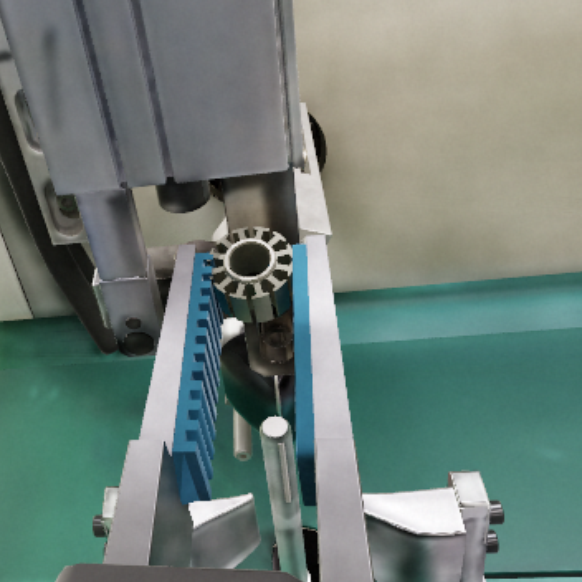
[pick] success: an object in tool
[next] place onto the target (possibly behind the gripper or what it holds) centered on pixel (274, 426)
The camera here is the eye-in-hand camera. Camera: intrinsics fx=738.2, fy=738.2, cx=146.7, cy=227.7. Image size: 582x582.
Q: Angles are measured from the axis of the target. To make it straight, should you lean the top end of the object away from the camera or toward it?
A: away
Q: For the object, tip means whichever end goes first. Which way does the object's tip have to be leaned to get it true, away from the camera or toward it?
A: Toward
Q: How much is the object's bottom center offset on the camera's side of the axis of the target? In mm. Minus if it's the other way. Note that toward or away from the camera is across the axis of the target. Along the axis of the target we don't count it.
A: -5.9
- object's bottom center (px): x=255, y=289
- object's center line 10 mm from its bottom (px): x=250, y=262
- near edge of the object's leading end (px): x=261, y=324
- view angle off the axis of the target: 38 degrees
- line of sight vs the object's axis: 33 degrees
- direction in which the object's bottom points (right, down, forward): [0.23, 0.59, 0.77]
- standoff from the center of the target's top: 38.7 mm
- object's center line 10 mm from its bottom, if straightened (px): x=251, y=253
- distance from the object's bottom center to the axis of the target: 5.9 mm
